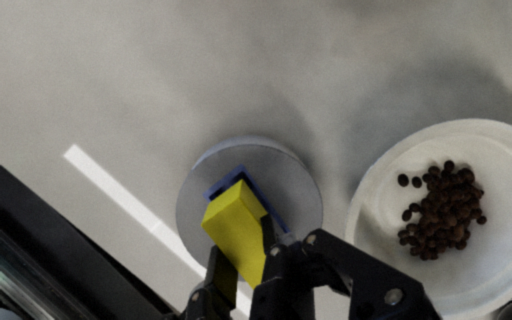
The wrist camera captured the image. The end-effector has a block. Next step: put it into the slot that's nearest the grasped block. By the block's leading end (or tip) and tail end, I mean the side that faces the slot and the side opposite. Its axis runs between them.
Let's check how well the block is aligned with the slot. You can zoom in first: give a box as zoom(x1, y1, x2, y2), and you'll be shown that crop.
zoom(160, 120, 340, 300)
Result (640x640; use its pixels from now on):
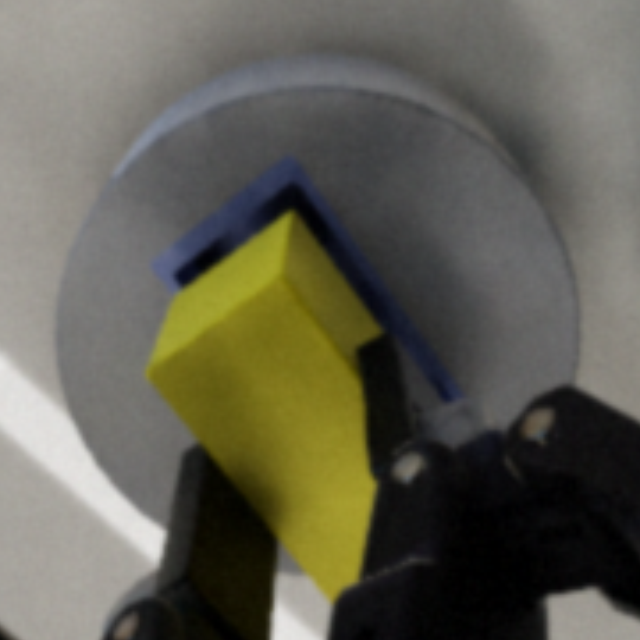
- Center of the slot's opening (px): (320, 345)
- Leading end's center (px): (319, 368)
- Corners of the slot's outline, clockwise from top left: (166, 267), (297, 180), (468, 421), (342, 499)
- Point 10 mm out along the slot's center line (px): (320, 366)
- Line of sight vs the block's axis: 30°
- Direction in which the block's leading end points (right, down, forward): [-0.01, -0.31, 0.95]
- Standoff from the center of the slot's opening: 10.4 mm
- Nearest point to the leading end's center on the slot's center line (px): (320, 367)
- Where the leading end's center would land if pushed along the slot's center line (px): (319, 346)
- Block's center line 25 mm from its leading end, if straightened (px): (321, 431)
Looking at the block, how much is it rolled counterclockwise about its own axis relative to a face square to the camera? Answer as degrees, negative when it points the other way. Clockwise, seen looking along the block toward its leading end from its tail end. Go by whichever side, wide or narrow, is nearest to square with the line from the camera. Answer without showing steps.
35
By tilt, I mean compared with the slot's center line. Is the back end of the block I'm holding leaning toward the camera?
No.
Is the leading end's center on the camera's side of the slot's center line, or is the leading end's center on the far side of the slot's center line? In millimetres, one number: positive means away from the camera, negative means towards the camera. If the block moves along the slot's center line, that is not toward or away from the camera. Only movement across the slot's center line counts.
0.1
